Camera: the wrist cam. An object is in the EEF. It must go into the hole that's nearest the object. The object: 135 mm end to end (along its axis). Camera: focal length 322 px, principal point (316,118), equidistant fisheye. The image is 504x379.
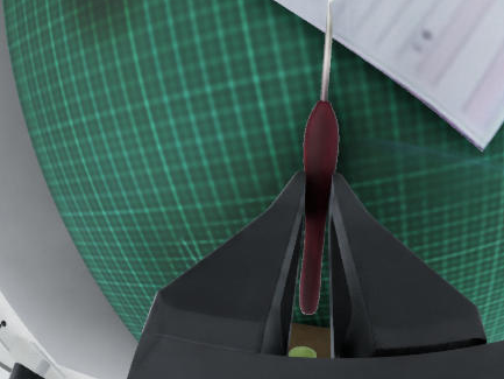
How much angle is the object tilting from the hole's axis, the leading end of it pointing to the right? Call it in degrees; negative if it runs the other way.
-1

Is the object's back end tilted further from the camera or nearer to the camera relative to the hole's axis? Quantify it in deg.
0°

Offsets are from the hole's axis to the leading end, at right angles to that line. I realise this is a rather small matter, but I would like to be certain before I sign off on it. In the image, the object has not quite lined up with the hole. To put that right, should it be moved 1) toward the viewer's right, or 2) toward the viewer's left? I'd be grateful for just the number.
2

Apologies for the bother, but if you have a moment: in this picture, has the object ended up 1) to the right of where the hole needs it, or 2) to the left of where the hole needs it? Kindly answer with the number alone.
1

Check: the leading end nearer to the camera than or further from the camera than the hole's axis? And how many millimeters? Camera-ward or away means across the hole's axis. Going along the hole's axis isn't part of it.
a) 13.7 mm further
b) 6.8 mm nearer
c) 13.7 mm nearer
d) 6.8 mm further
d

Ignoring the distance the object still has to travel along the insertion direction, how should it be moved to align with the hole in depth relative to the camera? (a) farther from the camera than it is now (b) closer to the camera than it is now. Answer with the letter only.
b
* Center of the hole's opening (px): (302,355)
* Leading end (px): (308,312)
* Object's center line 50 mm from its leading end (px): (314,228)
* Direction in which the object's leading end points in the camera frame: [-0.06, 0.96, 0.26]
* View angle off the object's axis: 40°
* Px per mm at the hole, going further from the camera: 1.5
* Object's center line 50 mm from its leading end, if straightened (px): (312,228)
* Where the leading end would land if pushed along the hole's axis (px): (306,345)
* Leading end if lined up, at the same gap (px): (303,322)
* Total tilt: 1°
